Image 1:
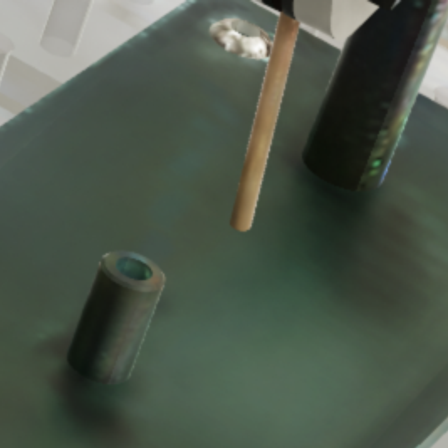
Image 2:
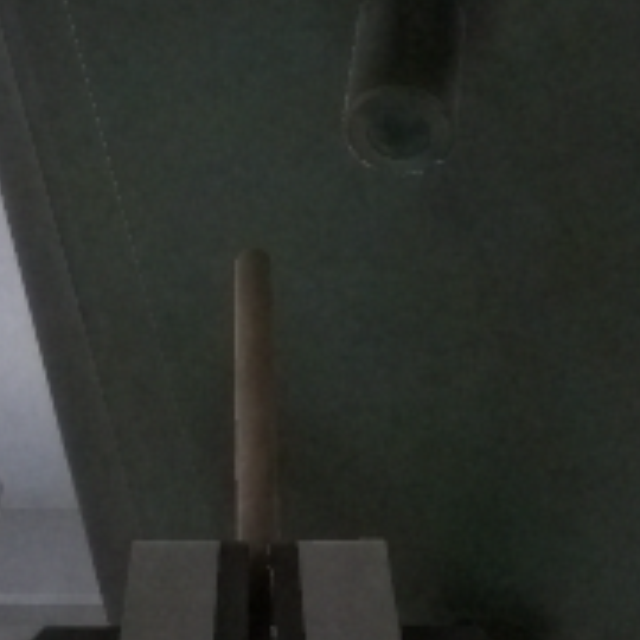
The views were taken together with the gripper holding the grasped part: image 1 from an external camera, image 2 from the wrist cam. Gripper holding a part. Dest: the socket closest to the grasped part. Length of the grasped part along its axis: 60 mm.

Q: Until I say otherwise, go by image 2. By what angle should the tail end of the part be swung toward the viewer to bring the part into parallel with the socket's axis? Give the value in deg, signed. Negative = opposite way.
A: -1
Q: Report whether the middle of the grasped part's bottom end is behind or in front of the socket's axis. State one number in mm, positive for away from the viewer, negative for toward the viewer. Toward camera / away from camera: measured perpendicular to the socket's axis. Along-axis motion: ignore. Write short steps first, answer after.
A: Image 2: leading end at x=253, y=260, socket at x=398, y=133
Image 1: leading end at x=239, y=226, socket at x=133, y=268
Let g be the gap along the axis, d the offset away from image 2's camera, and s the offset to the right in image 2
s ≈ -8.6 mm
In image 2 it looks 9.8 mm out along the axis: 0.61 g + 0.79 d + 0.03 s = 9.8
In image 1 it looks 8.8 mm out along the axis: 0.86 g + 0.43 d + 0.26 s = 8.8
Solving: g = 10.5 mm, d = 4.6 mm
Answer: 4.6
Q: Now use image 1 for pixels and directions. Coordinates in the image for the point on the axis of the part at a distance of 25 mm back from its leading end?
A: x=286, y=32
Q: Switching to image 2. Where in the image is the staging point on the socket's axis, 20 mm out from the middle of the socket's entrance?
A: x=376, y=323
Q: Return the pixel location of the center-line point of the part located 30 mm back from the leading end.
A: x=258, y=595
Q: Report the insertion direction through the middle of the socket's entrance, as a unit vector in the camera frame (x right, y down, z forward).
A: [0.16, -0.58, 0.79]
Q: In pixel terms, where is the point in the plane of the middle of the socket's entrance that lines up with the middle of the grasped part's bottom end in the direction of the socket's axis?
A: x=270, y=166
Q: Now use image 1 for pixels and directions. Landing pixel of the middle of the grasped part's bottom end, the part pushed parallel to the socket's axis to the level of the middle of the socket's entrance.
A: x=211, y=299
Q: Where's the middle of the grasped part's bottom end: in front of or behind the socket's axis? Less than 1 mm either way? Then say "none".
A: none
